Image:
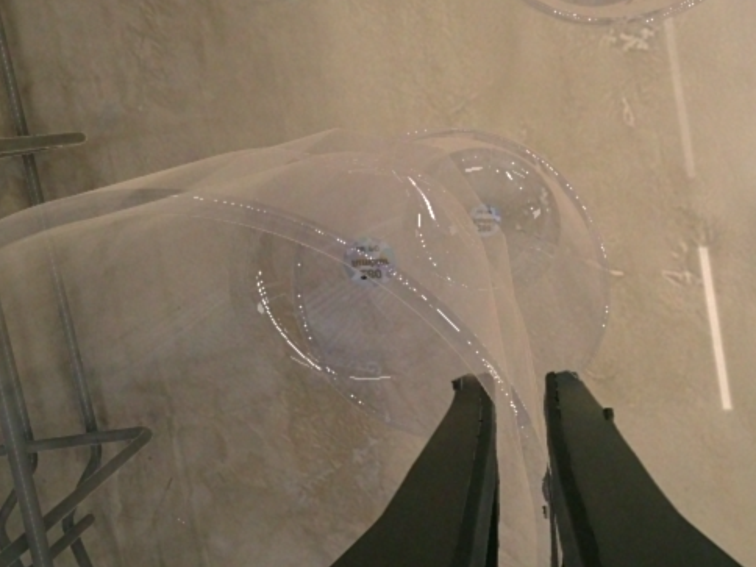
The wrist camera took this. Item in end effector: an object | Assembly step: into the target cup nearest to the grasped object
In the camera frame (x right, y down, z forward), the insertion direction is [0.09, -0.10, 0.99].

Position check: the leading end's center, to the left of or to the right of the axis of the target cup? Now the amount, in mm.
16 mm left

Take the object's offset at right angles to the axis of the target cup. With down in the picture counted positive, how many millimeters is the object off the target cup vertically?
-11 mm

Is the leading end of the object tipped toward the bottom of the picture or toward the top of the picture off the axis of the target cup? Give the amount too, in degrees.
6 deg up

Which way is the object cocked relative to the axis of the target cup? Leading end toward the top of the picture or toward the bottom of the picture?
up

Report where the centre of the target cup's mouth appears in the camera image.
(447, 288)

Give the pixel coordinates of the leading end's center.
(372, 257)

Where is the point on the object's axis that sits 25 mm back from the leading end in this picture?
(344, 302)

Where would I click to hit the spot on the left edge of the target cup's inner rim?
(298, 284)

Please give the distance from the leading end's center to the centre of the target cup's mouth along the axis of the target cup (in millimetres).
11

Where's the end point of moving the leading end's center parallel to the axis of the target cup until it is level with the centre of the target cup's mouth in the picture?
(384, 245)
